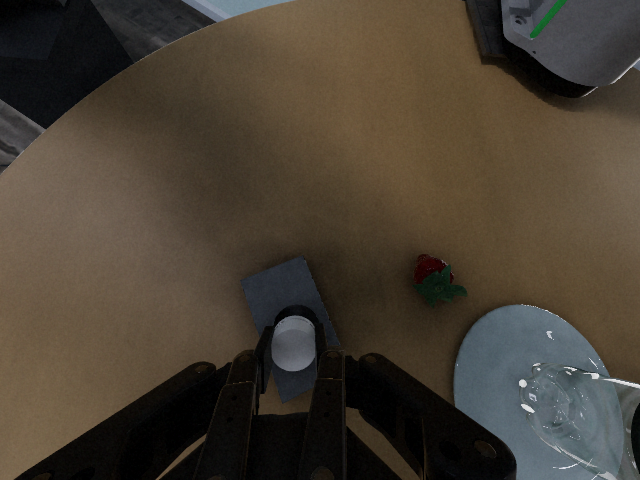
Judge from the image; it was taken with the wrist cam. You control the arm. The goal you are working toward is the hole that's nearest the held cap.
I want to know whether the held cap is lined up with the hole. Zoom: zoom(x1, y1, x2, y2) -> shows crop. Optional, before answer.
zoom(240, 270, 360, 390)
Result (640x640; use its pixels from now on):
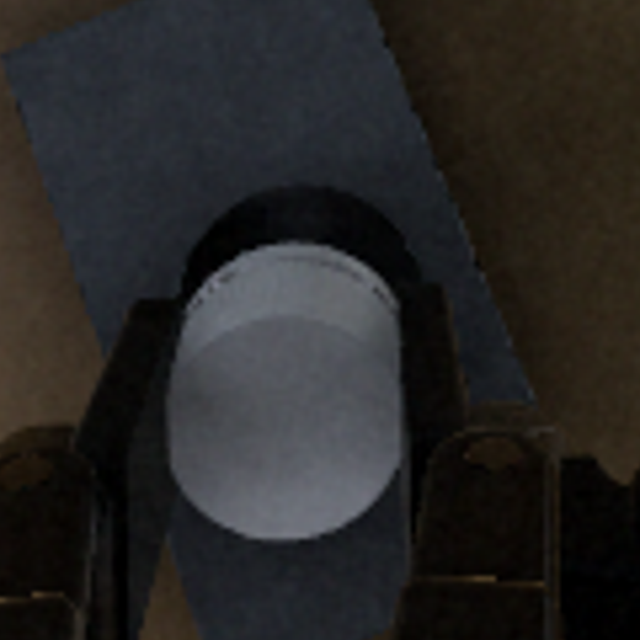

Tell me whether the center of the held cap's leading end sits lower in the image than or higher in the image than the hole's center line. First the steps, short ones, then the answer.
Leading end at (293, 352), hole at (300, 319)
Gap along the axis ≈ 5.7 mm
Pushed straight in, it lands at (294, 345)
Its miss has a component of 26.3 px toward the bottom of the picture
Scale that way ≈ 7.67 px/mm
Offset = 26.3 / 7.67 = 3.4 mm
So: Lower

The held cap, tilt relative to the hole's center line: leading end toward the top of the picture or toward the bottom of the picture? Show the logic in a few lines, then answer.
Leading end at (293, 352)
10 mm back along its center line: (288, 396)
If it were straight, that would be at (293, 366)
The difference has a component of 30.5 px toward the bottom of the picture
At about 8.59 px/mm, that's 30.5 / 8.59 = 3.6 mm
Its tail end leans asin(3.6 / 10) = 21° that way, so its leading end points toward the top of the picture
So: Up
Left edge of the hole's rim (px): (168, 321)
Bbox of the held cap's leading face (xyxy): [177, 242, 409, 460]
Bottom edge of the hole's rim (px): (296, 462)
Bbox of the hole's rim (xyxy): [169, 184, 428, 462]
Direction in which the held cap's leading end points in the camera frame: [-0.05, -0.11, 0.99]
